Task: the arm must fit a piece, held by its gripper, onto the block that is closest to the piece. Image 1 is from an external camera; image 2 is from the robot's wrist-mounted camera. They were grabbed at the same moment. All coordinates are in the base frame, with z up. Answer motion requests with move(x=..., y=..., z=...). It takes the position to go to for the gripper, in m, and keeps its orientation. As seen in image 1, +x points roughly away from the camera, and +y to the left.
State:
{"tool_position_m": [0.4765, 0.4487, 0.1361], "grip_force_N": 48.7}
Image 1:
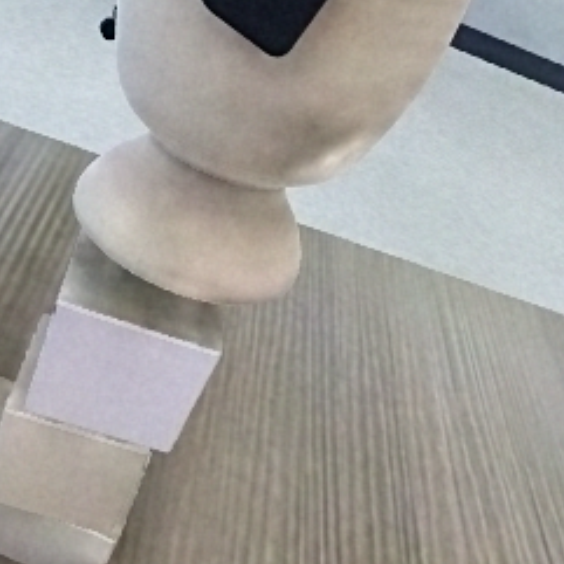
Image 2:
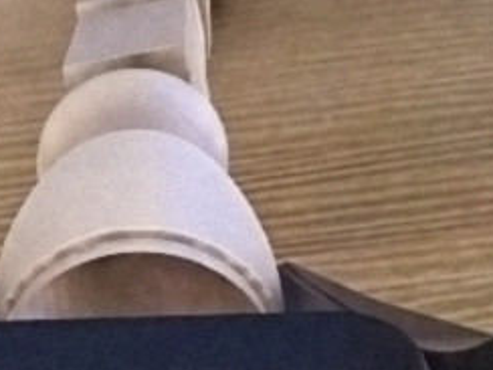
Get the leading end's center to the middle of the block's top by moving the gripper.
move(x=0.4770, y=0.4513, z=0.1246)

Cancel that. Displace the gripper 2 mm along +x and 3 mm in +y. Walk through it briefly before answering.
Now at [0.4765, 0.4487, 0.1361]
Move by [0.0020, 0.0030, 0.0000]
x: 0.4765 + 0.0020 = 0.4785
y: 0.4487 + 0.0030 = 0.4517
z: 0.1361 + 0.0000 = 0.1361
Answer: move(x=0.4785, y=0.4517, z=0.1361)

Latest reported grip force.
48.7 N
